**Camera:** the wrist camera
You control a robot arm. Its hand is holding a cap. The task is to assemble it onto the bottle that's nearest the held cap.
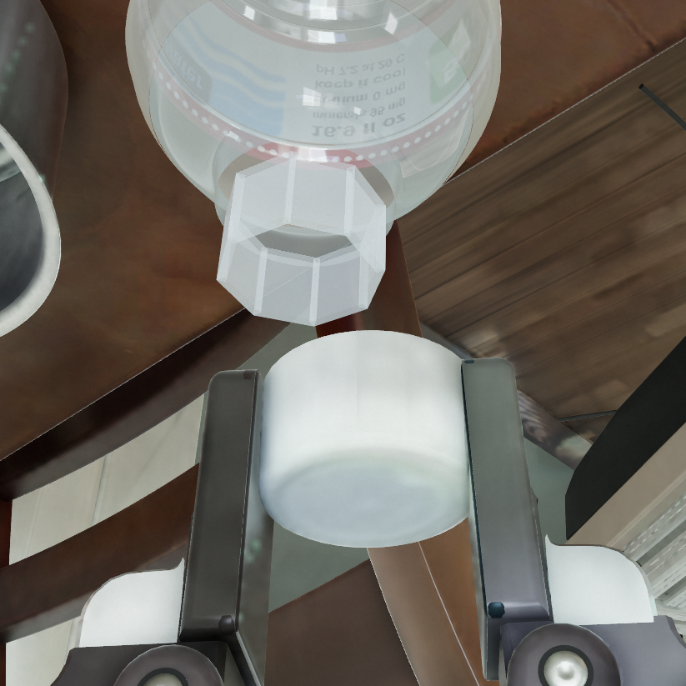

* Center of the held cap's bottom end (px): (369,394)
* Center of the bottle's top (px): (299,275)
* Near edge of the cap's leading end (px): (376,328)
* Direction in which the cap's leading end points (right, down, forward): [-0.03, -0.79, 0.61]
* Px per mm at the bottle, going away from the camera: 4.4
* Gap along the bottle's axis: 17.4 mm
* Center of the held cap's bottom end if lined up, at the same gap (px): (292,373)
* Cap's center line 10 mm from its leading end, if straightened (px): (368,457)
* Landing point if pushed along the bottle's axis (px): (372,297)
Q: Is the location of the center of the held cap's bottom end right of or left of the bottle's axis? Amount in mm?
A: 10.8 mm right
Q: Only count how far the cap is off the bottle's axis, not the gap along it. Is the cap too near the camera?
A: No
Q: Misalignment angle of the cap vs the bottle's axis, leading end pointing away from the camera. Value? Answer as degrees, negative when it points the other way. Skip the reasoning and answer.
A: 1
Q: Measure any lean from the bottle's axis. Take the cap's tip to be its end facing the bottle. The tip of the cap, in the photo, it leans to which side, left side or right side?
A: left
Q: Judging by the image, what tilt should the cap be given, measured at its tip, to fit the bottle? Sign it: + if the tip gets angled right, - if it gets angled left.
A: 2°
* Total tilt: 2°
